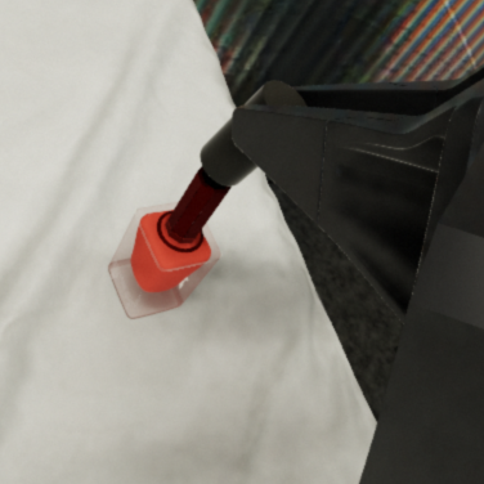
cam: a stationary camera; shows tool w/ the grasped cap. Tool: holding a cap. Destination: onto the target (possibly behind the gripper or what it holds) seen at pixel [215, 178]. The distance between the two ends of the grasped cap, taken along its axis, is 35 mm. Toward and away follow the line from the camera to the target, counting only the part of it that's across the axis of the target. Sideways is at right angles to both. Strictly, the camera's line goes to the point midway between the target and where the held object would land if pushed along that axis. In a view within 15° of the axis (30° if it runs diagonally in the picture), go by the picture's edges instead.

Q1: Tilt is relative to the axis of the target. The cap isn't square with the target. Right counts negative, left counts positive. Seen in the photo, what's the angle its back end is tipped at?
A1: -10°
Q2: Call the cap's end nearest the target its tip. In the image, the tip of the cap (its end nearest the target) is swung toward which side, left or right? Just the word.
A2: left
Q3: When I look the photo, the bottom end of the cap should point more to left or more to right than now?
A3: right
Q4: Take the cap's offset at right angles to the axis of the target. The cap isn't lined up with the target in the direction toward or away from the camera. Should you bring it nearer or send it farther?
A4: Nearer
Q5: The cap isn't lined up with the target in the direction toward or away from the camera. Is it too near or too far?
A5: Too far
